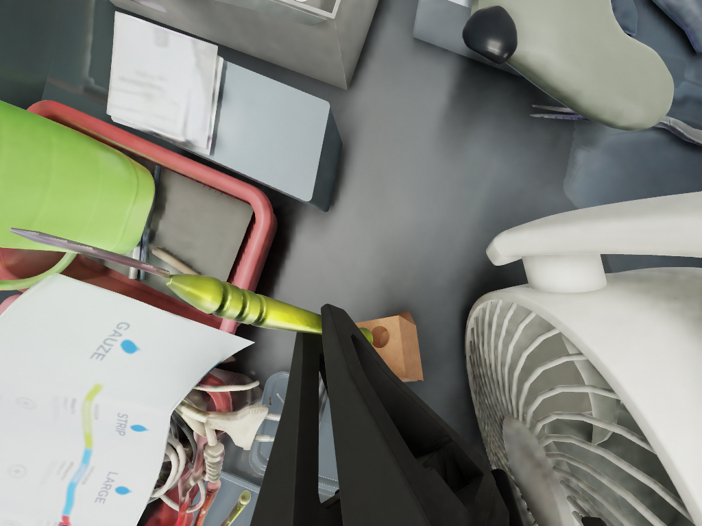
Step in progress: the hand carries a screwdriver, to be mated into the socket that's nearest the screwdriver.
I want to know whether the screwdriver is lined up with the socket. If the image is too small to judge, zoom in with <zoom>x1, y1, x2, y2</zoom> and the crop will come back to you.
<zoom>330, 280, 430, 380</zoom>
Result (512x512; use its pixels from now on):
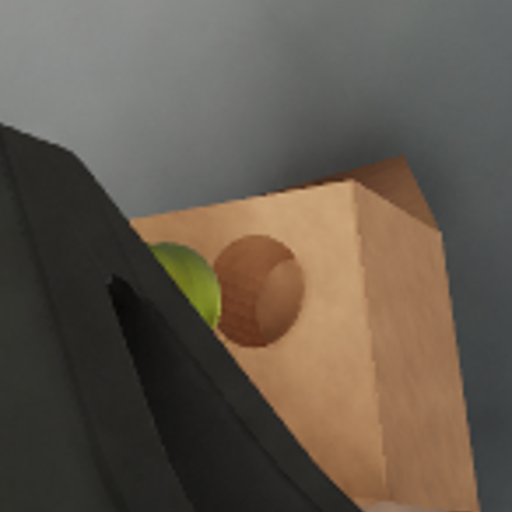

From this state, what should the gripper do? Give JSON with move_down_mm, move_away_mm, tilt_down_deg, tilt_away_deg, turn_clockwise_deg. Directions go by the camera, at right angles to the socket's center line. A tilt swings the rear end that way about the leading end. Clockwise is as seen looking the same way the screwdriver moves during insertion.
{"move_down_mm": -3.9, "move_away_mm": -1.6, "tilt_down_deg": -2, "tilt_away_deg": 0, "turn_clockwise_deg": 0}
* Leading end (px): (180, 304)
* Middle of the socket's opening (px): (253, 290)
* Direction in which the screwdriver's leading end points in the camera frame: [0.51, 0.35, 0.78]
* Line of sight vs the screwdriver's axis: 29 degrees
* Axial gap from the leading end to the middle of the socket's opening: 12 mm
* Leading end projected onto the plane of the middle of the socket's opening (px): (230, 321)
